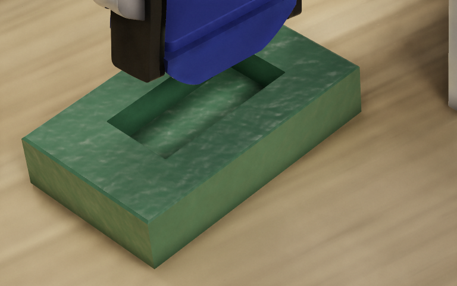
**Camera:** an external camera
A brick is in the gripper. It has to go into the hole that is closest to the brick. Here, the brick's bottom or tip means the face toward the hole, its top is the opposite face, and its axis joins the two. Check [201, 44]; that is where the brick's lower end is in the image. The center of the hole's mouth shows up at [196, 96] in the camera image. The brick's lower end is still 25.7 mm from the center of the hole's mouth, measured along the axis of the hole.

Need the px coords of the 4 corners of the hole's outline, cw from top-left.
[106, 121], [225, 38], [285, 72], [165, 159]

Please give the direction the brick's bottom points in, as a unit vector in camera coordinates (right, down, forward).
[-0.07, 0.73, 0.68]

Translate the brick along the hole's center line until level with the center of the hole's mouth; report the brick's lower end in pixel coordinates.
[207, 96]

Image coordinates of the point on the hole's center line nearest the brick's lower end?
[190, 44]

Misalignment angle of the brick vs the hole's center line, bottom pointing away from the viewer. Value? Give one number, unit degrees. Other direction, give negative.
2

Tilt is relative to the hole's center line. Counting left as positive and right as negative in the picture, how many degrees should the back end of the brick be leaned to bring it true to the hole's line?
8°

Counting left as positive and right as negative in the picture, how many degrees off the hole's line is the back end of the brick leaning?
-8°

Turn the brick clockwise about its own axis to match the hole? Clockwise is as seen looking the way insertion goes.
No

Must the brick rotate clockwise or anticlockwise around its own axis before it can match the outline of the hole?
Anticlockwise

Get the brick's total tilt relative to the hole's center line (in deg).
8
